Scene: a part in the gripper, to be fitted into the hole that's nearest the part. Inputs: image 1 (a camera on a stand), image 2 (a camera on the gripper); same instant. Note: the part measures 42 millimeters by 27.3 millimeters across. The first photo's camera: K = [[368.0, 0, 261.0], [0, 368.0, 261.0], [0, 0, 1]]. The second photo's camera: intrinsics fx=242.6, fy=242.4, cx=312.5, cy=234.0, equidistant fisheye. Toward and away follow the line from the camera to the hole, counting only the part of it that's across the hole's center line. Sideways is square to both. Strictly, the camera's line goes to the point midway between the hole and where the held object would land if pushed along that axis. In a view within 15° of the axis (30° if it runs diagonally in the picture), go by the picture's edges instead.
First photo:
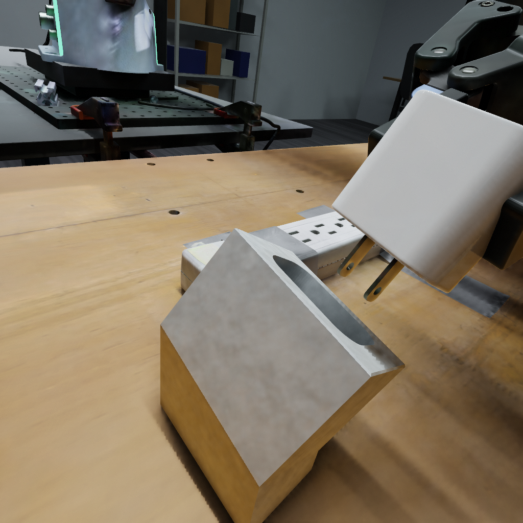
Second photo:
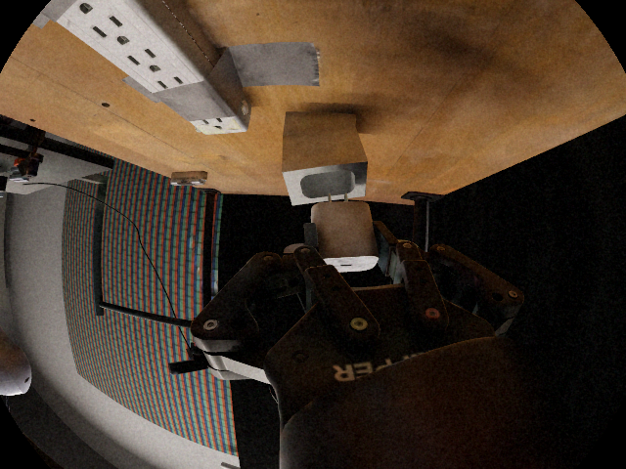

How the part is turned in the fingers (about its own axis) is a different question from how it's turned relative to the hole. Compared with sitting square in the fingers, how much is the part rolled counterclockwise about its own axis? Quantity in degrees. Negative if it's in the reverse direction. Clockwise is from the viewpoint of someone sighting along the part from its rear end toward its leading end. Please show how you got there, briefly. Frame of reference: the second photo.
Across its leading end, its midline runs from [328, 194] to [346, 194]
Square in the fingers, that would run from [328, 194] to [346, 194]
So it's rolled about 0°
Final answer: 0
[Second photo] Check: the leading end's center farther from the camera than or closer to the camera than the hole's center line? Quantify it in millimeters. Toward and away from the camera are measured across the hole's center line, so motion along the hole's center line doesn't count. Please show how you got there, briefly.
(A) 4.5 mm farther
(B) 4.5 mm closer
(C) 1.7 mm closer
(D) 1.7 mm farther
The second photo: leading end at [337, 194], hole at [328, 184]
The first photo: leading end at [353, 287], hole at [322, 298]
Let g be the gap along the axis, d the offset away from the second photo's camera, and s the offset to the right in the second photo
s ≈ 5.7 mm
In the second photo it looks 8.5 mm out along the axis: 0.73 g + 0.68 d - 0.01 s = 8.5
In the first photo it looks 9.2 mm out along the axis: 0.98 g - 0.2 d - 0.06 s = 9.2
Solving: g = 10.1 mm, d = 1.7 mm
Final answer: D
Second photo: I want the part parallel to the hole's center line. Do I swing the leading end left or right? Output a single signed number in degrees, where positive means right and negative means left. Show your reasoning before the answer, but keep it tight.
Leading end at [337, 194]
50 mm back along its center line: [345, 254]
If it were straight, that would be at [347, 252]
The difference has a component of 2.5 px left
At about 1.51 px/mm, that's 2.5 / 1.51 = 1.7 mm
Its rear end leans asin(1.7 / 50) = 2° that way, so its leading end points right
Final answer: -2
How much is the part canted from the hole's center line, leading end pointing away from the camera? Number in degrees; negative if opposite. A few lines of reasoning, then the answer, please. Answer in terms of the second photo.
If it were straight, the part would be seen about 50° from end-on
It's seen about 53° from end-on
Its rear end leans 53 - 50 = 3° farther from the camera, so its leading end points closer to the camera
Final answer: -3
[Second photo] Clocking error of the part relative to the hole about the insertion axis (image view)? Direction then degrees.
CW 8 deg
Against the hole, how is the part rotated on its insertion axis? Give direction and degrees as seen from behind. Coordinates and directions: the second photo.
Clockwise 8°
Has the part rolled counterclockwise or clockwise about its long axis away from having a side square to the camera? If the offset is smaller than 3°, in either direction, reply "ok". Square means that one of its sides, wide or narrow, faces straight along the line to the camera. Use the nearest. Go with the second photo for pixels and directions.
Clockwise
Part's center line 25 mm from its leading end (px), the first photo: [405, 224]
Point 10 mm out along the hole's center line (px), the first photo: [342, 276]
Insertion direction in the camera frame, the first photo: [-0.61, 0.75, 0.24]
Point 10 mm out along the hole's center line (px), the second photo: [329, 194]
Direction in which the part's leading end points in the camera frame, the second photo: [-0.05, -0.88, 0.47]
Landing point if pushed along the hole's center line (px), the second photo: [335, 185]
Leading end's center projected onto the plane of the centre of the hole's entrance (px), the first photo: [332, 309]
